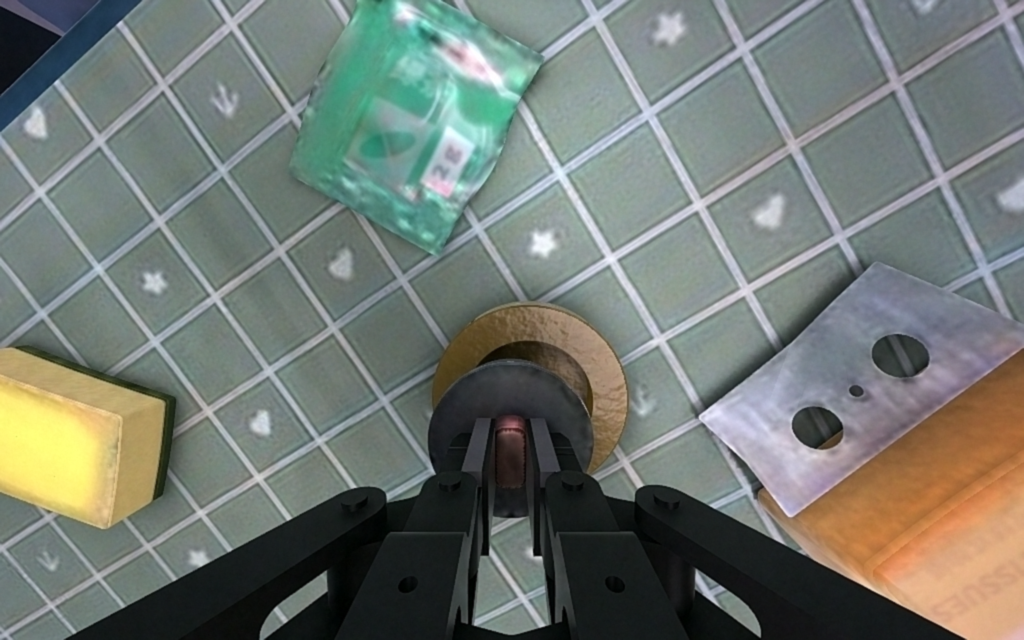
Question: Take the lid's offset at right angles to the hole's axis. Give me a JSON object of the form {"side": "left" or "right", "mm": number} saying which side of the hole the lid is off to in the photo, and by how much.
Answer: {"side": "left", "mm": 7.0}
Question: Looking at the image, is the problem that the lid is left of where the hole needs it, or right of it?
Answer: It's left of it.
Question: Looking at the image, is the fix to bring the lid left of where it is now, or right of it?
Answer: The fix is to bring it right.
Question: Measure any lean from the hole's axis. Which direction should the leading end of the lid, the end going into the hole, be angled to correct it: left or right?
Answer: right
